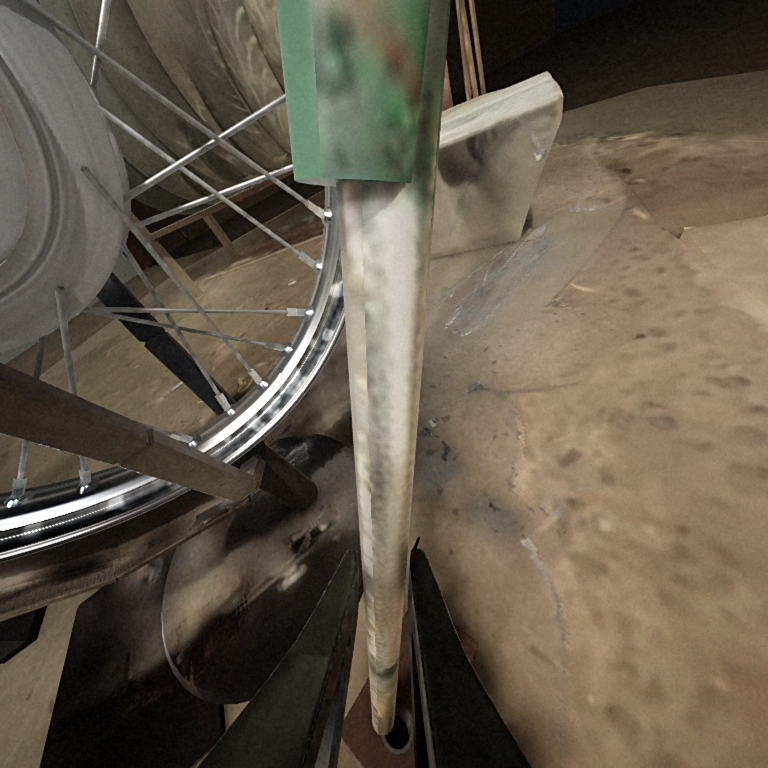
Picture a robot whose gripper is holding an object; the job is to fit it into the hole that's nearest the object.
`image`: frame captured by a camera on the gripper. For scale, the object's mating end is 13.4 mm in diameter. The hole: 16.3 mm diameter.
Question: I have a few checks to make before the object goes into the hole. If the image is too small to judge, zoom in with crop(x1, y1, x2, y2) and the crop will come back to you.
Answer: crop(340, 668, 440, 768)
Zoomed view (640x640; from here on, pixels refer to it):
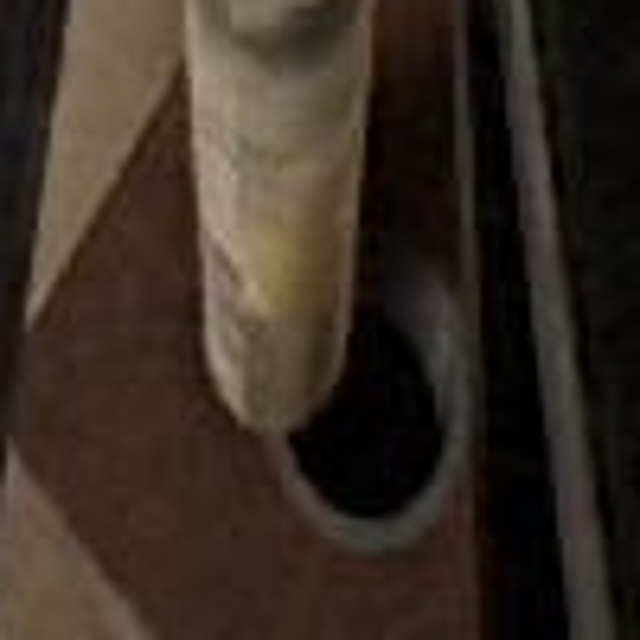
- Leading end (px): (277, 323)
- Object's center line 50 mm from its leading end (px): (281, 158)
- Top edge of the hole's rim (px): (362, 247)
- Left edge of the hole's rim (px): (276, 379)
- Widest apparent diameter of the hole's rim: 270 px
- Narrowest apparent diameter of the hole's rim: 174 px
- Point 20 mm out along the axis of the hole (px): (373, 326)
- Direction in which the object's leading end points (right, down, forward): [-0.01, 0.86, 0.51]

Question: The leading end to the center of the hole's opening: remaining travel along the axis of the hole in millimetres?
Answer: Hard to tell from nearly end-on: about 0 to 7 mm. A side view would help.
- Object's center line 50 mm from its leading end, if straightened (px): (284, 168)
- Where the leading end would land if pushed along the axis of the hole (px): (277, 326)

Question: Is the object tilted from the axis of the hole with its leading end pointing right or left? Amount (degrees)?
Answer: 0 degrees

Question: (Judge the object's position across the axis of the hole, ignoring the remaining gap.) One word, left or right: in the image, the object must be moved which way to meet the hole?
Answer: right

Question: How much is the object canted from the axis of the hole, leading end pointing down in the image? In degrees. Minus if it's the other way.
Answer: +1

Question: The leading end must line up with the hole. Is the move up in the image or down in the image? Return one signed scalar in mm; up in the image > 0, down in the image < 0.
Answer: -3.2
